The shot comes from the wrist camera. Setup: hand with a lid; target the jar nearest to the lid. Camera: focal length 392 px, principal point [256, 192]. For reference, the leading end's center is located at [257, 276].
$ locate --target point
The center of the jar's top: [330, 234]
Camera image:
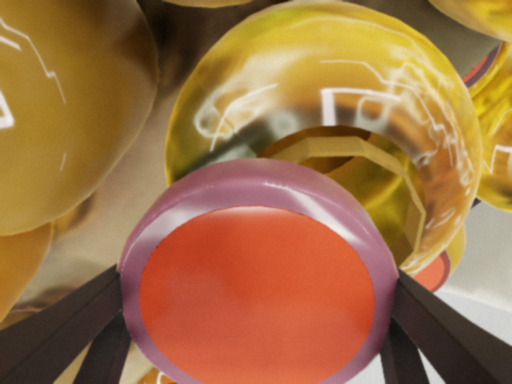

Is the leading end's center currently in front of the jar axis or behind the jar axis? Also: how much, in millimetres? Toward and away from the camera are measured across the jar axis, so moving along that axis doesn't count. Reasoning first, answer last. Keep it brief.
Leading end at [257, 276], jar at [330, 234]
Gap along the axis ≈ 22.2 mm
Pushed straight on, it lands at [259, 231]
Its miss has a component of 9.6 px toward the viewer
Scale that way ≈ 2.4 px/mm
Offset = 9.6 / 2.4 = 4.0 mm
So: In front, 4.0 mm
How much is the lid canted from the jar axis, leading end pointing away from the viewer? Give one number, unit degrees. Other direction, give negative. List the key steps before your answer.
Leading end at [257, 276]
10 mm back along its center line: [256, 298]
If it were straight, that would be at [256, 302]
The difference has a component of 3.2 px toward the viewer
At about 2.75 px/mm, that's 3.2 / 2.75 = 1.2 mm
Its tail end leans asin(1.2 / 10) = 7° that way, so its leading end points away from the viewer
So: 7
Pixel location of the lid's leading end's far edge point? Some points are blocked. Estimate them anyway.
[271, 368]
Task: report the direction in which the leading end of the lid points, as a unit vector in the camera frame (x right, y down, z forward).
[0.04, -0.40, 0.92]
